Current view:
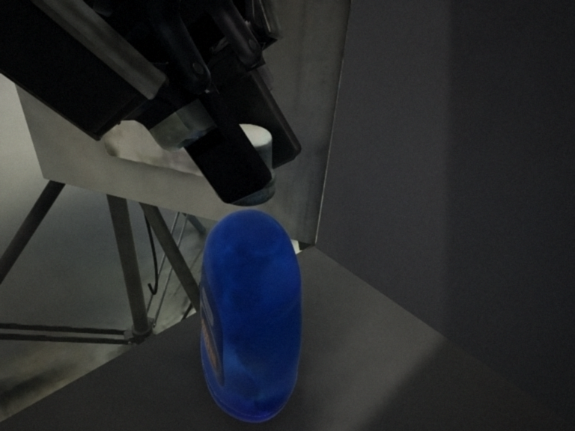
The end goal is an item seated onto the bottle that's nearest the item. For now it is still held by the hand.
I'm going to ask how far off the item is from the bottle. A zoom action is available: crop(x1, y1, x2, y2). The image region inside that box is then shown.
crop(150, 80, 330, 260)
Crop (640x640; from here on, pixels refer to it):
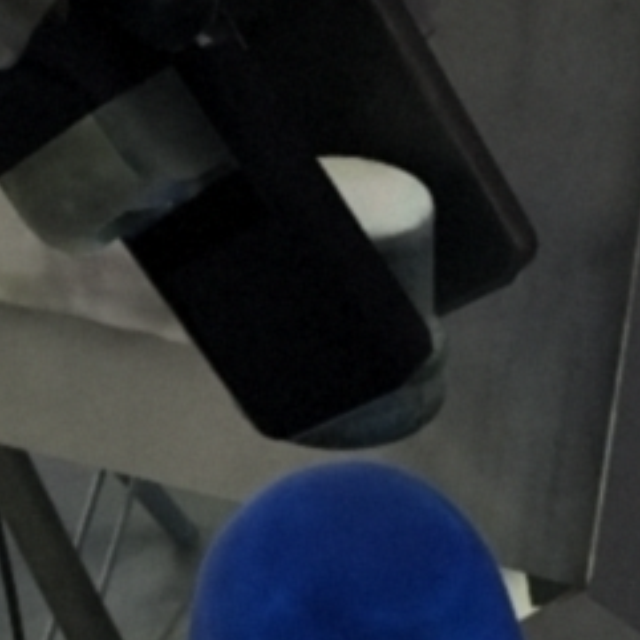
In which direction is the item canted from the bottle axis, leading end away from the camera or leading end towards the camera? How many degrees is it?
Away, 1.1°
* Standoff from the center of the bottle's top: 14.8 mm
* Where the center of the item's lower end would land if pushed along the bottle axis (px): (334, 489)
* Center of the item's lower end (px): (337, 387)
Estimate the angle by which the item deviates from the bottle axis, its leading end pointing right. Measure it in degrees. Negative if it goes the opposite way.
-0.5
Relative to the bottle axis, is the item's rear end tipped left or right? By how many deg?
Right, 0.5°
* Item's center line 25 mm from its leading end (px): (343, 193)
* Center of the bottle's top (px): (361, 502)
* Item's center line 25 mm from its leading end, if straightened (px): (341, 190)
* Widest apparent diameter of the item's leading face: 218 px
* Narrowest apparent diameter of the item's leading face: 122 px
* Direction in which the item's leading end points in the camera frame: [-0.09, 0.79, 0.60]
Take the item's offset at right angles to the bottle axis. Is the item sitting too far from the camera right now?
Yes
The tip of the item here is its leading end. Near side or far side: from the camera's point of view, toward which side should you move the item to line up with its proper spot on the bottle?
Near side
